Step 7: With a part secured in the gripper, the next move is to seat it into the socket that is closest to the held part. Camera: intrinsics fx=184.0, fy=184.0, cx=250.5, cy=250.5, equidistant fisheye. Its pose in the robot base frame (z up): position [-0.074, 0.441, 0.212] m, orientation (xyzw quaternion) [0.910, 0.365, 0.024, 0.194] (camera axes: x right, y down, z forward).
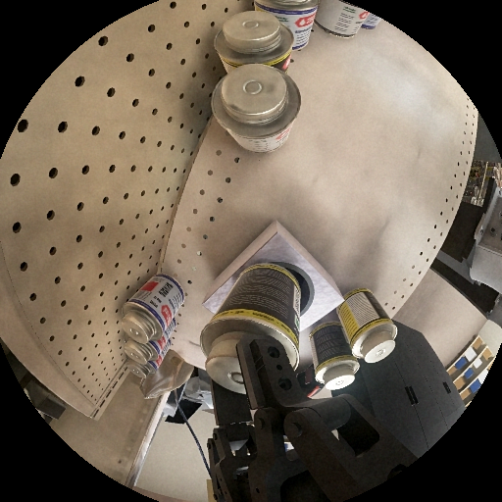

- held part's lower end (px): (267, 293)
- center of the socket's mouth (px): (276, 296)
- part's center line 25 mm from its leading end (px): (262, 308)
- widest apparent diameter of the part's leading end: 66 px
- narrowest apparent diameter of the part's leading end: 56 px
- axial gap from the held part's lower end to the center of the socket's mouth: 9.4 mm
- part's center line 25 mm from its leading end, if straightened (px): (266, 310)
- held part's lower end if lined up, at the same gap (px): (276, 302)
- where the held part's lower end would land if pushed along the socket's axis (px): (267, 288)
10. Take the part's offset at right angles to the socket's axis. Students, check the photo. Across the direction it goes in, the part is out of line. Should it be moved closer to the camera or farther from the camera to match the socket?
Farther
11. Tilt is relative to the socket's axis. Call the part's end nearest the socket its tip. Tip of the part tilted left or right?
Right
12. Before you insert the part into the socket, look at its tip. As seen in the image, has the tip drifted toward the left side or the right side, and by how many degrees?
The right side, 7.6 degrees
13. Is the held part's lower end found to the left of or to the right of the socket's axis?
left
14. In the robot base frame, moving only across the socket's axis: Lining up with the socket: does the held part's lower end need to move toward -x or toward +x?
+x
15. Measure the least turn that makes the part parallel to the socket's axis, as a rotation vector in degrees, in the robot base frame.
[-3, 8, 0]
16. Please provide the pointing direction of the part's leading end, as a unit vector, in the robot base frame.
[0.14, 0.05, -0.99]
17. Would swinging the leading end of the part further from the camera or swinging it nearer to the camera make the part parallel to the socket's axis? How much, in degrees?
3.6° nearer
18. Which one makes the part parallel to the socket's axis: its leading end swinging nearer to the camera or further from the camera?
nearer
